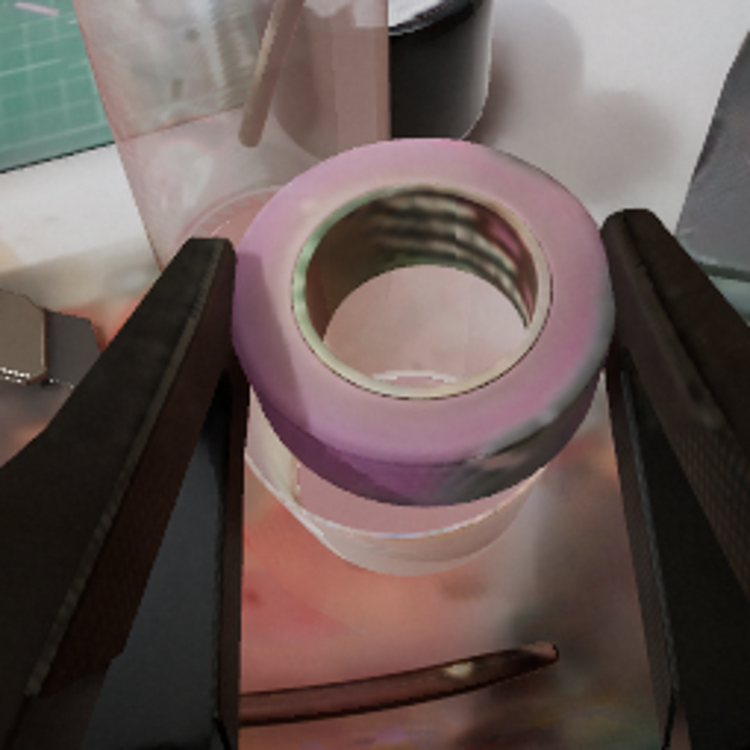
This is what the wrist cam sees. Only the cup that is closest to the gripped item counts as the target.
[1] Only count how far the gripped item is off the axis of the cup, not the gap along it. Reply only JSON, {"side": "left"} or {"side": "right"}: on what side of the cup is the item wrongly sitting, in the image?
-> {"side": "right"}
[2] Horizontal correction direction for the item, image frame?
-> left
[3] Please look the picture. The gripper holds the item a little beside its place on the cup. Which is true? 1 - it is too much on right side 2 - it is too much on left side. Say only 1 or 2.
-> 1
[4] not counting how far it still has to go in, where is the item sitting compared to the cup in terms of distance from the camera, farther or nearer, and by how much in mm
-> nearer, 10 mm
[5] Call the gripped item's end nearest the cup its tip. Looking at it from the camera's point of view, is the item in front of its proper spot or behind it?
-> front
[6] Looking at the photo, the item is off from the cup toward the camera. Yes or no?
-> Yes
